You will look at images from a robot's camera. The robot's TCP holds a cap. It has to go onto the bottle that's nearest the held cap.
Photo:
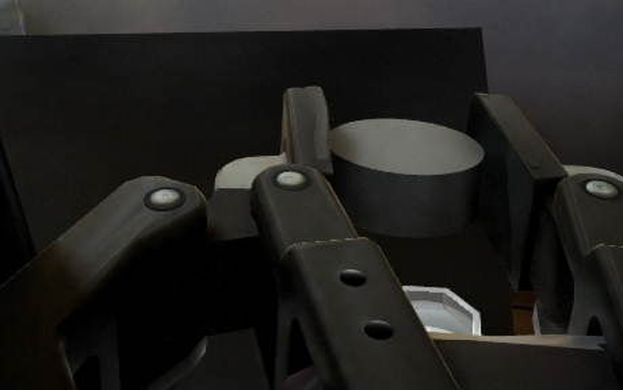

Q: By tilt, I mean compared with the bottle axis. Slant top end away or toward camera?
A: toward
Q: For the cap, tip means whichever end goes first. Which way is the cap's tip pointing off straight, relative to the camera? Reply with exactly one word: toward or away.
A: toward
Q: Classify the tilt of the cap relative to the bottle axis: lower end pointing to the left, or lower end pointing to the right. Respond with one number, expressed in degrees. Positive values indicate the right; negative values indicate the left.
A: -6
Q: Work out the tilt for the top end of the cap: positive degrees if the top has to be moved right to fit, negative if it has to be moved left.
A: -6°
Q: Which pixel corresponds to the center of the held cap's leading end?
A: (399, 202)
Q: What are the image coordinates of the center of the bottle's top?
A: (424, 325)
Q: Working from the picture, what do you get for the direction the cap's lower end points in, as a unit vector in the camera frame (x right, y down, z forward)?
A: [-0.02, 0.96, 0.27]
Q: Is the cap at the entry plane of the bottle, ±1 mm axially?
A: no
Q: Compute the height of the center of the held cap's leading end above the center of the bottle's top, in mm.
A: 33.7 mm
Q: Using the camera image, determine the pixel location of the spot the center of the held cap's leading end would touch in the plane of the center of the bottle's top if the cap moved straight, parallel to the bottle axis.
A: (403, 325)
